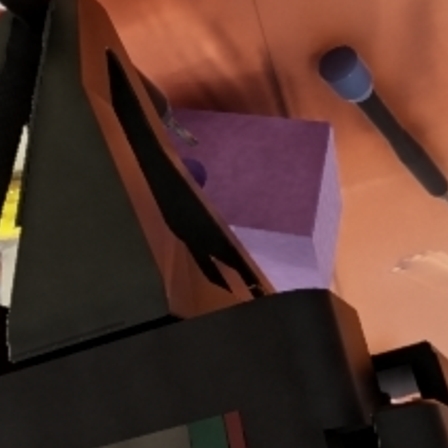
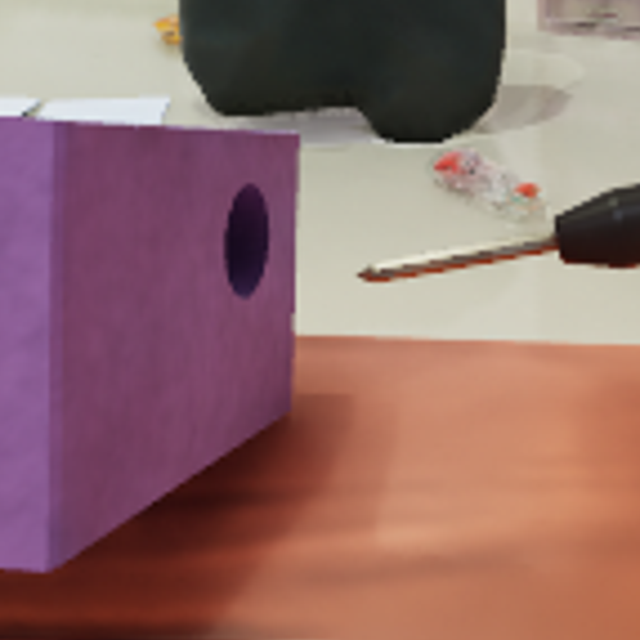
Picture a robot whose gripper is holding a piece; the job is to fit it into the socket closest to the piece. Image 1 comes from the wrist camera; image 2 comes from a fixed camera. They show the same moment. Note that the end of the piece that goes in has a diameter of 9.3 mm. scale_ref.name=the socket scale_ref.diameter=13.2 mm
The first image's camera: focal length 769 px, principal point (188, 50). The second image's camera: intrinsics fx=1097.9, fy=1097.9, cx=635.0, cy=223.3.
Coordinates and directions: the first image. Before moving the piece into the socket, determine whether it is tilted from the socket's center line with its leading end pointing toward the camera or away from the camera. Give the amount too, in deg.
Away, 6 degrees

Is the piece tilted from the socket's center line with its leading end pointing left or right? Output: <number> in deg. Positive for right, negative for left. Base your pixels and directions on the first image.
14

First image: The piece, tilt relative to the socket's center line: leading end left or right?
Right

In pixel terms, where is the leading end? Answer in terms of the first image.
(197, 146)

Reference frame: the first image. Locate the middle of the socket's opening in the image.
(184, 178)

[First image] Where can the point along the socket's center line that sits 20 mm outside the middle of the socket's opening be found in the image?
(168, 141)

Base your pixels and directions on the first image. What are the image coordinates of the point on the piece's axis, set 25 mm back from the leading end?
(158, 112)

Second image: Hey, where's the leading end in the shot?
(353, 277)

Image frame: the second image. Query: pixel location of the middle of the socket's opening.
(248, 241)

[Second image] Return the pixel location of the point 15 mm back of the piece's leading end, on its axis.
(490, 252)

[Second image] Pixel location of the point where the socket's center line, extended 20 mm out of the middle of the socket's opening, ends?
(421, 249)

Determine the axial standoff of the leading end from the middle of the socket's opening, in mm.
14 mm

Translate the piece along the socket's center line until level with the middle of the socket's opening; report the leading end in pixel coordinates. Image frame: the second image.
(224, 270)

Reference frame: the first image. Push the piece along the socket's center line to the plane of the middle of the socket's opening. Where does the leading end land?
(207, 172)

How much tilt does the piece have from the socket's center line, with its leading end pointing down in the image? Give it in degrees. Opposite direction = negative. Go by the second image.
13

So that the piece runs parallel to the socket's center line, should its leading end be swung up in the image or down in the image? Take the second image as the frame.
Up
